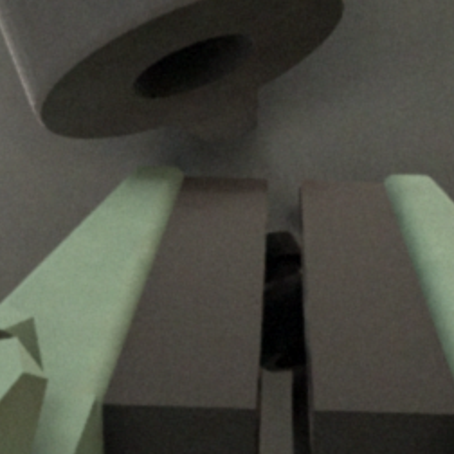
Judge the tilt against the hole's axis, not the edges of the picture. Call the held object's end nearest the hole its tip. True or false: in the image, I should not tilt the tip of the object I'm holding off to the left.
False

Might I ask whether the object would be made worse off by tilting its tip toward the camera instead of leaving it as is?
No

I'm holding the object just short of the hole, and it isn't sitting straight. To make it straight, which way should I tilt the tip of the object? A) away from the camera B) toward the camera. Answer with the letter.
B

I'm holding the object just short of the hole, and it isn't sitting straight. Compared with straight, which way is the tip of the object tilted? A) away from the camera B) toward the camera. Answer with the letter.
A

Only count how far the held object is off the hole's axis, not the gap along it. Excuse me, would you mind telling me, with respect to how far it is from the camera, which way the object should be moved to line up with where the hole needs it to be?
Nearer the camera

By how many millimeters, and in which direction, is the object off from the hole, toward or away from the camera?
1.6 mm away from the camera

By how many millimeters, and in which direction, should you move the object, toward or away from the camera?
1.6 mm toward the camera
